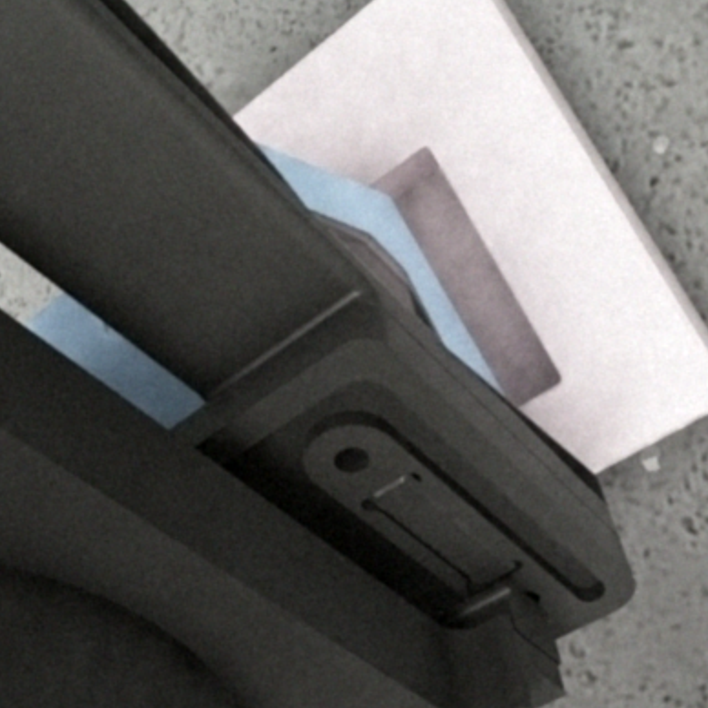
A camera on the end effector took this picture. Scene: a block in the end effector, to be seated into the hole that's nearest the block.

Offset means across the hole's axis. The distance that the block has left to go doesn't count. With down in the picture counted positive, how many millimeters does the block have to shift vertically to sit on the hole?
-10.3 mm
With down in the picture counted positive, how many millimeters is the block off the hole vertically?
10.3 mm
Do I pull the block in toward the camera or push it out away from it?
Pull it in toward the camera, 5.9 mm.
